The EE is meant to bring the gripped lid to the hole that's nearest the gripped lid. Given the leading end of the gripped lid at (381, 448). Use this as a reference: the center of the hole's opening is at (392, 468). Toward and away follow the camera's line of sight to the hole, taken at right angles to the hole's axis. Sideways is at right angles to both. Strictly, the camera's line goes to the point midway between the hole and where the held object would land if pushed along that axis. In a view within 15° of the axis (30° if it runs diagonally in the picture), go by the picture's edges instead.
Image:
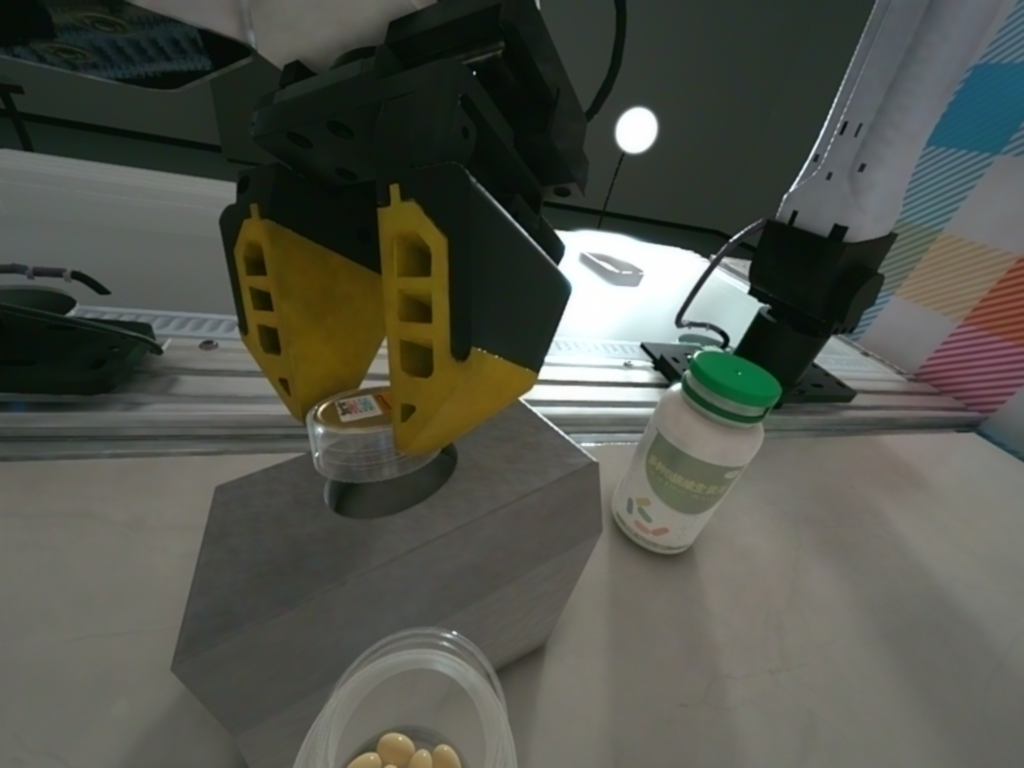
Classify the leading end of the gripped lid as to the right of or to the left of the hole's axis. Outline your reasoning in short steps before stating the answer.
Leading end at (381, 448), hole at (392, 468)
Gap along the axis ≈ 7.4 mm
Pushed straight in, it lands at (387, 466)
Its miss has a component of 3.9 px to the left
Scale that way ≈ 3.26 px/mm
Offset = 3.9 / 3.26 = 1.2 mm
Answer: Left
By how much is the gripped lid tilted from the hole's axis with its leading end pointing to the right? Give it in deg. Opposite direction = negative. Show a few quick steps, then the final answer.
Leading end at (381, 448)
10 mm back along its center line: (377, 420)
If it were straight, that would be at (371, 422)
The difference has a component of 5.8 px to the right
At about 3.43 px/mm, that's 5.8 / 3.43 = 1.7 mm
Its rear end leans asin(1.7 / 10) = 10° that way, so its leading end points to the left
Answer: -10
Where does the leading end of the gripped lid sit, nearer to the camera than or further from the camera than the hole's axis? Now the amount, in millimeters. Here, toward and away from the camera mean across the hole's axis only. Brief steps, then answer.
Leading end at (381, 448), hole at (392, 468)
Gap along the axis ≈ 7.4 mm
Pushed straight in, it lands at (387, 466)
Its miss has a component of 3.6 px further from the camera
Scale that way ≈ 1.73 px/mm
Offset = 3.6 / 1.73 = 2.1 mm
Answer: 2.1 mm further
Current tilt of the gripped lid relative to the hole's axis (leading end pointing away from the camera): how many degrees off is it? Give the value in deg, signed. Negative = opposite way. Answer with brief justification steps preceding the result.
Leading end at (381, 448)
10 mm back along its center line: (377, 420)
If it were straight, that would be at (371, 422)
The difference has a component of 1.1 px further from the camera
At about 1.5 px/mm, that's 1.1 / 1.5 = 0.7 mm
Its rear end leans asin(0.7 / 10) = 4° that way, so its leading end points nearer to the camera
Answer: -4
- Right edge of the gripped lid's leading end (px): (440, 436)
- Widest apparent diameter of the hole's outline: 140 px
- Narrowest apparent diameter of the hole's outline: 76 px
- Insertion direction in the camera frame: [0.14, 0.88, 0.46]
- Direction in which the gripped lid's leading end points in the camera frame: [0.02, 0.94, 0.33]
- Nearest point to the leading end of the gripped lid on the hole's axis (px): (386, 450)
